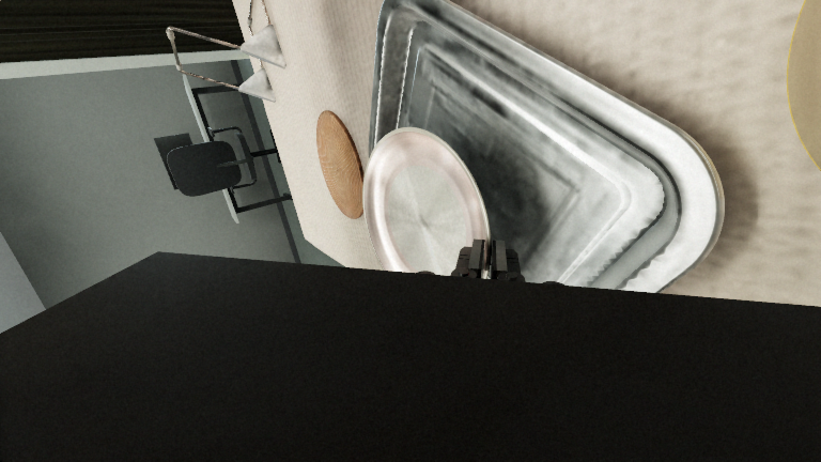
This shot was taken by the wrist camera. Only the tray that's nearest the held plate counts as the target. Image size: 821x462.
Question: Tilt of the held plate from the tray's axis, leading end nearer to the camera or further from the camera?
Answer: Further
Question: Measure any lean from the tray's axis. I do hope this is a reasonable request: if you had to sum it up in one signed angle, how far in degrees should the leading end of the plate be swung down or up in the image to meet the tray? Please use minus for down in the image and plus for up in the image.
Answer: +3°
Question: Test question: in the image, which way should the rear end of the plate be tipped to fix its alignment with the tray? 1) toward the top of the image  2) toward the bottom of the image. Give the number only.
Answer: 2
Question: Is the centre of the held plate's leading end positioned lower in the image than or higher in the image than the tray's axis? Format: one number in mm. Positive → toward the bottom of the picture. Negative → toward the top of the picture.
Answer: 22
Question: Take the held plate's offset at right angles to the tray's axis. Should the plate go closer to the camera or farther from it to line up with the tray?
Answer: Closer
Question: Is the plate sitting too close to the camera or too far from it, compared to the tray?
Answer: Too far
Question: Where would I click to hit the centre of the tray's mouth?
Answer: [458, 179]
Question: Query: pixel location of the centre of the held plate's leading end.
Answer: [423, 223]
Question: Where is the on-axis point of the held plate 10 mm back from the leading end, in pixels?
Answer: [413, 226]
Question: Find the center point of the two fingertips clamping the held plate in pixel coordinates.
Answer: [487, 259]
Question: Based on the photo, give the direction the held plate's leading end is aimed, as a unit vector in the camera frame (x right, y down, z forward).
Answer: [0.77, -0.25, 0.59]
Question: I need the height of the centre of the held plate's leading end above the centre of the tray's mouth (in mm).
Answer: 23 mm
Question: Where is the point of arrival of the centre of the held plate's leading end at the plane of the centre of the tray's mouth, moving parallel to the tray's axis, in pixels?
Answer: [446, 214]
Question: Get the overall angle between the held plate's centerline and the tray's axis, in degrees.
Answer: 9 degrees
